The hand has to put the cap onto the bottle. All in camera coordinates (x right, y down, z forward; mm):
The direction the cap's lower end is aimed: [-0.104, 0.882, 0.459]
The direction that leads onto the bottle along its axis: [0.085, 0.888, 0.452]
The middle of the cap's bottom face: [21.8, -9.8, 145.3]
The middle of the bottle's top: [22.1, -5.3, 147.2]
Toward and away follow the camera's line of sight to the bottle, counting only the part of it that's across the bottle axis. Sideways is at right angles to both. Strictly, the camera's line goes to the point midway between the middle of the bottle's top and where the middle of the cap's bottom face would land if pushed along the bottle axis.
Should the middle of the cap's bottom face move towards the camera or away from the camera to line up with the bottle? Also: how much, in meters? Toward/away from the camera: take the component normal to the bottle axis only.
Towards, 0.0005 m

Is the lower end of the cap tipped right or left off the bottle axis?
Left

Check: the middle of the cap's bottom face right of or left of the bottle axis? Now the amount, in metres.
Right, 0.0001 m
